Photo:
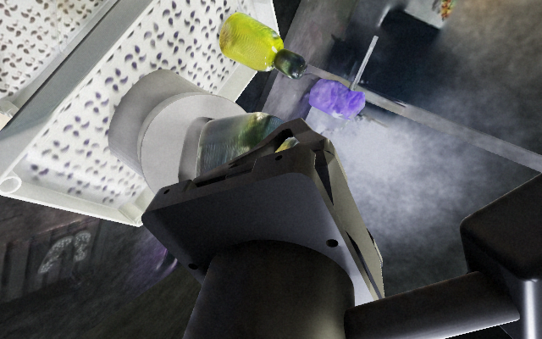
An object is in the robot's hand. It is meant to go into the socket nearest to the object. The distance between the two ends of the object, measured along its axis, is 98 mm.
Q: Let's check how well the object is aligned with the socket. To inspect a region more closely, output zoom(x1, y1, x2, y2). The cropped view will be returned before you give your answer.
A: zoom(90, 90, 250, 250)
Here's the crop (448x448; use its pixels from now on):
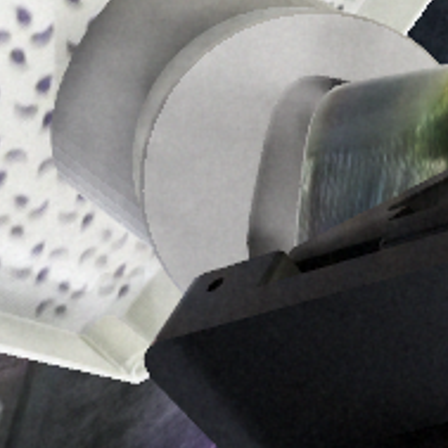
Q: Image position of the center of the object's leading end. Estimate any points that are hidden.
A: x=353, y=197
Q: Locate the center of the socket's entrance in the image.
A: x=324, y=185
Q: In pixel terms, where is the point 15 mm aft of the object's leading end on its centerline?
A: x=383, y=198
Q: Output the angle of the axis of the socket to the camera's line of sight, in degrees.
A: 18.4 degrees
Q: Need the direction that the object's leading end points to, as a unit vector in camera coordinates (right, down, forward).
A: [-0.68, -0.02, 0.73]
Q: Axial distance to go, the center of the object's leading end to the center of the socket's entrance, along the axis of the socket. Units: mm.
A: 14.9 mm
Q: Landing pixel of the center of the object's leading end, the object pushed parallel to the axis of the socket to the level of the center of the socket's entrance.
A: x=339, y=187
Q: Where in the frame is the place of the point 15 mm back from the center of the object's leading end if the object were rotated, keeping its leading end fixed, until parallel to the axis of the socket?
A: x=368, y=209
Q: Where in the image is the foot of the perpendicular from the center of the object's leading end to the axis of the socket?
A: x=337, y=196
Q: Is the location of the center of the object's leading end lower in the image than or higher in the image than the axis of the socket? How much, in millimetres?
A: lower, 1.0 mm
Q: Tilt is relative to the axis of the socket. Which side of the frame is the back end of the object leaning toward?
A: Right
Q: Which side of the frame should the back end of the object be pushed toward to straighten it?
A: Left
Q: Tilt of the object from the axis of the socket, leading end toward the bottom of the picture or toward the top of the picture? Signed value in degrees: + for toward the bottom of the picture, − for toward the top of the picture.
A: 10.0
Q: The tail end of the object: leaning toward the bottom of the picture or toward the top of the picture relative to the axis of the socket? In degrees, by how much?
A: up, 10.0 degrees
